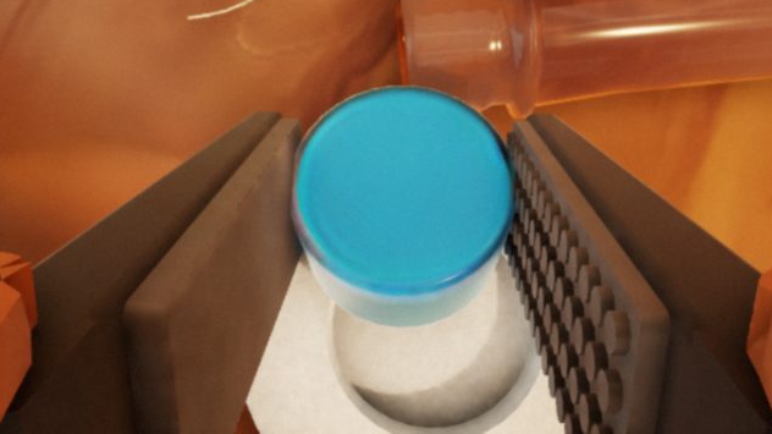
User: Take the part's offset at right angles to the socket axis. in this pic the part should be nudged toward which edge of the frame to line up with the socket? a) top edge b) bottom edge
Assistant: b

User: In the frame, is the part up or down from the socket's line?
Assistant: It's up from the line in the frame.

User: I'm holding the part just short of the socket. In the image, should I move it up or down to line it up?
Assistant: down

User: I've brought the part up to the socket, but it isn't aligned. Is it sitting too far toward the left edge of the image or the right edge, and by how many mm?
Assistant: The left edge, 5.8 mm

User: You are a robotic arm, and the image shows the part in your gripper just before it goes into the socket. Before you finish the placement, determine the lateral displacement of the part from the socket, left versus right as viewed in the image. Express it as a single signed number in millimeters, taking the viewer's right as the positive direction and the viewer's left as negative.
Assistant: -5.8 mm

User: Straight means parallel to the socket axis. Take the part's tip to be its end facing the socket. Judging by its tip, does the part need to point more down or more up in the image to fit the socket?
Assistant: up

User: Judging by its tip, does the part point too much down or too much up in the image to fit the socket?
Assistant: down
